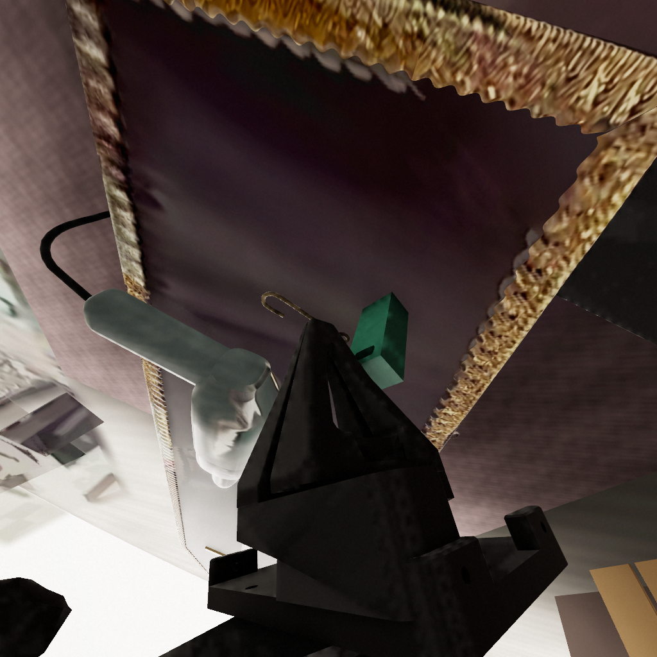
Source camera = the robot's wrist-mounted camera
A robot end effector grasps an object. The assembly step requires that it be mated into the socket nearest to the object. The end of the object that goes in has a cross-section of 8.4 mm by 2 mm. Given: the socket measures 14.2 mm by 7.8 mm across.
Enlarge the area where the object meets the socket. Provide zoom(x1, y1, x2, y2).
zoom(300, 300, 400, 400)
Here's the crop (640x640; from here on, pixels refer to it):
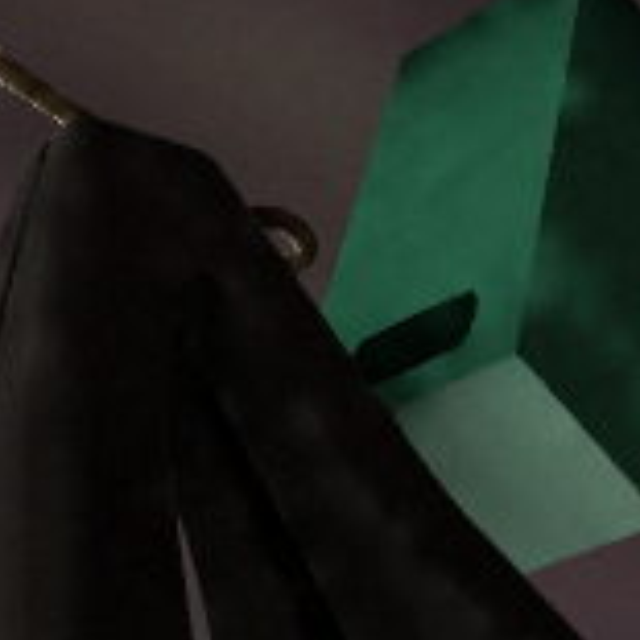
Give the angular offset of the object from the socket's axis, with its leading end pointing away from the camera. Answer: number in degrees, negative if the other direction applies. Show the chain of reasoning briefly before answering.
If it were straight, the object would be seen about 68° from end-on
It's seen about 65° from end-on
Its tail end leans 68 - 65 = 3° nearer to the camera, so its leading end points further from the camera
Answer: 3
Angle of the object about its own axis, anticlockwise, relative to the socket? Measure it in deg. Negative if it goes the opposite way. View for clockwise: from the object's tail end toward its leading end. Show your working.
Across its leading end, its midline runs from (284, 285) to (330, 250)
Matched to the socket, that would run from (284, 286) to (331, 249)
So it's rolled about 1° clockwise
Answer: -1
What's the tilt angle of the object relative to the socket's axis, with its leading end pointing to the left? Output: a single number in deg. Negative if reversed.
-14
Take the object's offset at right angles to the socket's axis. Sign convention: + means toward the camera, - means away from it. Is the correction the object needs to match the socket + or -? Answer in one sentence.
The correction is +.
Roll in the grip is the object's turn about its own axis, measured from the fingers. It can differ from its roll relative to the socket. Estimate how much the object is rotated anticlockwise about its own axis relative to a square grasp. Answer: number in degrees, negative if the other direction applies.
-1
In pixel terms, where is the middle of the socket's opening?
(409, 342)
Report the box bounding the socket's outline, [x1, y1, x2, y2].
[342, 291, 477, 397]
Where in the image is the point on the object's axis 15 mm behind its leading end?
(163, 178)
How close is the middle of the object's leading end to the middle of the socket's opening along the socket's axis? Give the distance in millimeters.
10.5 mm
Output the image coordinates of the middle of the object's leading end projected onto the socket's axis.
(331, 257)
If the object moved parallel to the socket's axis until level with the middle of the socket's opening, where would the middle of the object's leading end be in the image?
(384, 352)
